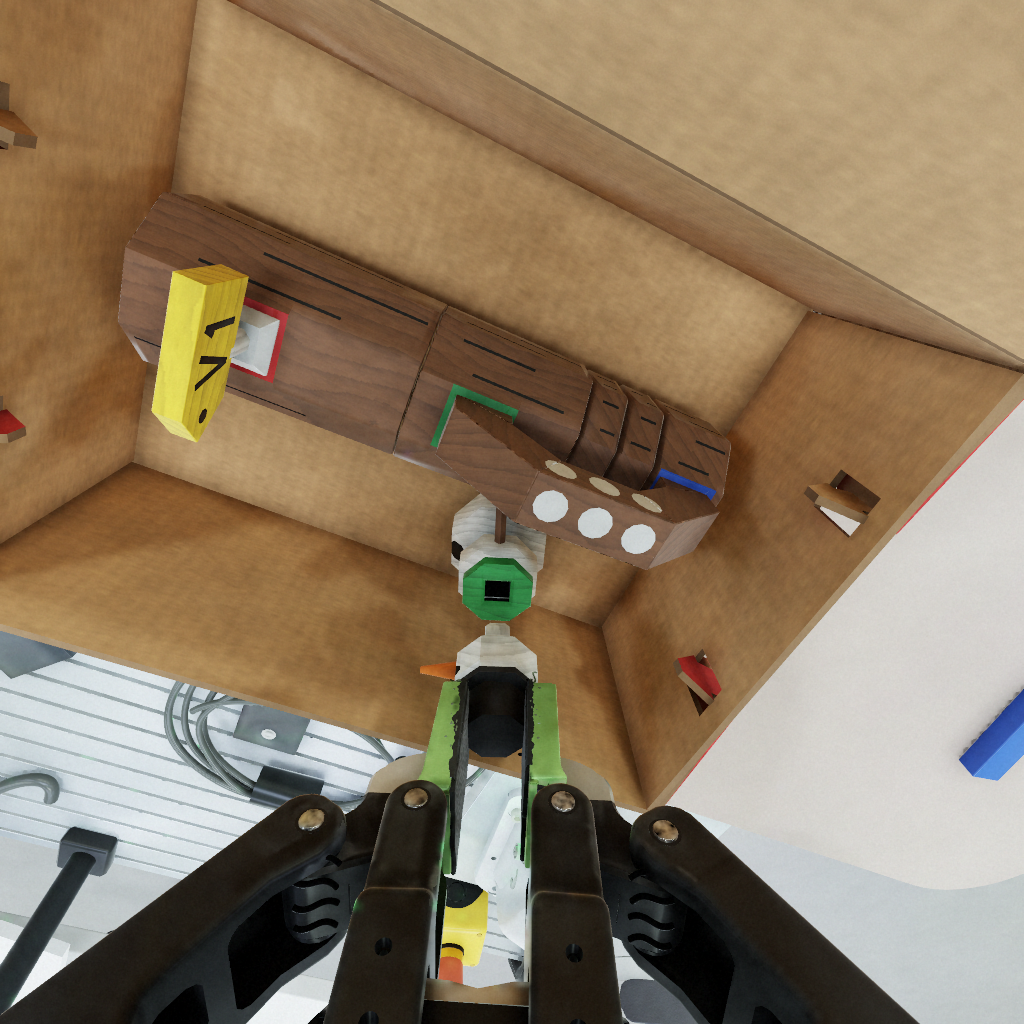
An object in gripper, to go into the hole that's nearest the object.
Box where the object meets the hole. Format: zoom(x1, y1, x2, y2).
zoom(440, 540, 600, 700)
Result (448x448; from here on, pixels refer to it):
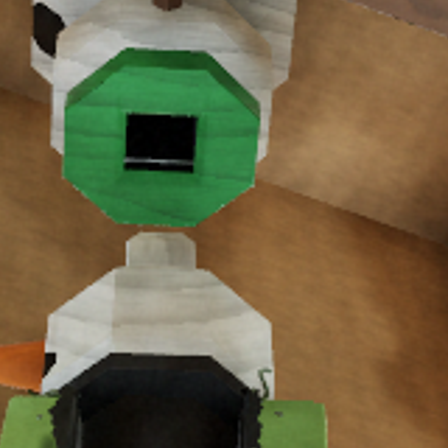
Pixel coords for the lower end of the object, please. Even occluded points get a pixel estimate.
(160, 249)
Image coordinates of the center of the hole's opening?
(160, 149)
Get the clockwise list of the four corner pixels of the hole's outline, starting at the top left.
(122, 114), (203, 118), (198, 183), (118, 179)
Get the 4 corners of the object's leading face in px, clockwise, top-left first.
(133, 226), (189, 228), (187, 271), (131, 269)
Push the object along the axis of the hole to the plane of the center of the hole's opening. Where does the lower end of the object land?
(162, 165)
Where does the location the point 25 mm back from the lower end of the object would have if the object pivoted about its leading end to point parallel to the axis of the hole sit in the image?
(157, 403)
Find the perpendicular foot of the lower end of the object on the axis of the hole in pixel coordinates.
(158, 232)
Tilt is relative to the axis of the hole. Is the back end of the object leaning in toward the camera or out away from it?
away
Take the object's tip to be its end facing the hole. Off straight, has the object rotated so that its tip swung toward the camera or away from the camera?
Toward the camera
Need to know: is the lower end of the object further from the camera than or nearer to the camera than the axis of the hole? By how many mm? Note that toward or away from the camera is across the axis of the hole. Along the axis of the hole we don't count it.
Further, 2.5 mm
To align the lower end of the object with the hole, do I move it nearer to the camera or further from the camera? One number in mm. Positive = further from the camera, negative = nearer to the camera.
-2.5
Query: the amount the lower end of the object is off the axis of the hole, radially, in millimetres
2.5 mm
